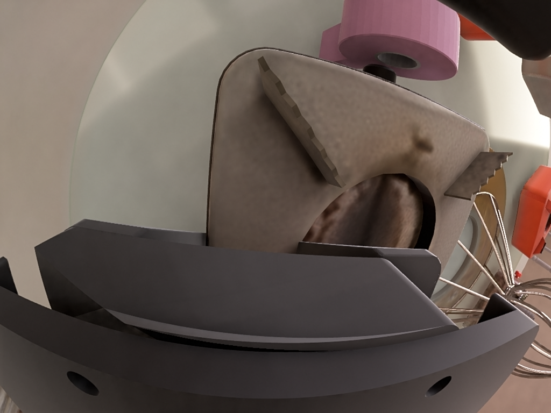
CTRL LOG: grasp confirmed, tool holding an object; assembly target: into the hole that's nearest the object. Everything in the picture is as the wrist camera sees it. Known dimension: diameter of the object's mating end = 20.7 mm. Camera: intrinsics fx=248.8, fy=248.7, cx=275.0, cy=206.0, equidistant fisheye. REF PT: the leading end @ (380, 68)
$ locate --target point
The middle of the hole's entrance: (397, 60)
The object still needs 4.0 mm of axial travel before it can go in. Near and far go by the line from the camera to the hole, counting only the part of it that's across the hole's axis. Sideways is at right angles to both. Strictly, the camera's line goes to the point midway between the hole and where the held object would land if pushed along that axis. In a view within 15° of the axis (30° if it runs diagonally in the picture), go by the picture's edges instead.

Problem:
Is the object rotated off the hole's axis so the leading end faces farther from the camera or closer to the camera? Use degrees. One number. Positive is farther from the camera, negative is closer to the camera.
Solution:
-3
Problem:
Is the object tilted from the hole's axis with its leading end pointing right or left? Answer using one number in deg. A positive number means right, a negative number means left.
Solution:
1
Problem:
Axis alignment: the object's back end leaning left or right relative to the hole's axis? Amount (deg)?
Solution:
Left, 1°
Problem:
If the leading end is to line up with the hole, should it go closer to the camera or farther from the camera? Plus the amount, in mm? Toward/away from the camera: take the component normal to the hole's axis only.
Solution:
Closer, 7.9 mm
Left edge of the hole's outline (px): (377, 56)
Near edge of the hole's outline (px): (398, 54)
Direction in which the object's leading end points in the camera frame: [0.15, -0.91, -0.39]
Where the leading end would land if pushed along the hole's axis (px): (381, 61)
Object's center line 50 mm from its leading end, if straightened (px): (366, 149)
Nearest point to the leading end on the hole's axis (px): (396, 67)
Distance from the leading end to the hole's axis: 12.0 mm
